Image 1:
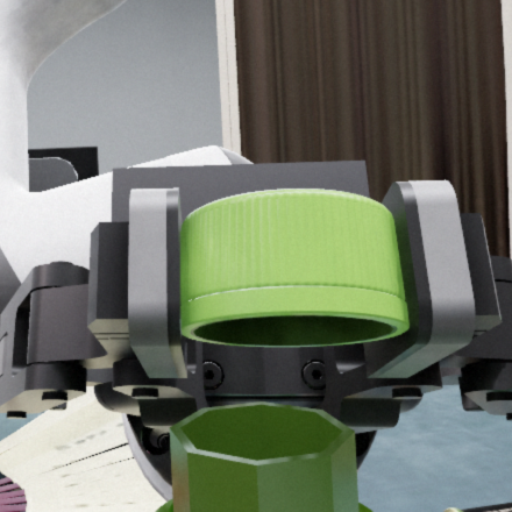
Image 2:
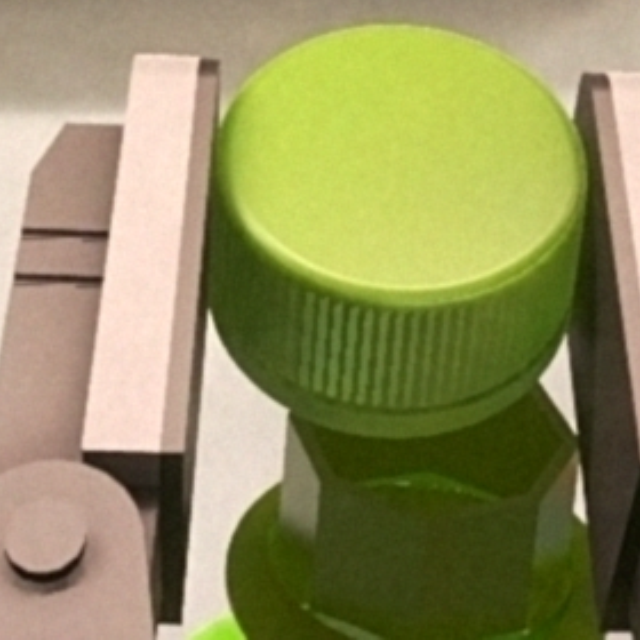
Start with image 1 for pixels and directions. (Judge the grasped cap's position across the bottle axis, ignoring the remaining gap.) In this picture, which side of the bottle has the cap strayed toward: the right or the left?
It has strayed toward the right.

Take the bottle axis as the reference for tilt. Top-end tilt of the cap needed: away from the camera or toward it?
The top end needs tilting 21° toward the camera.
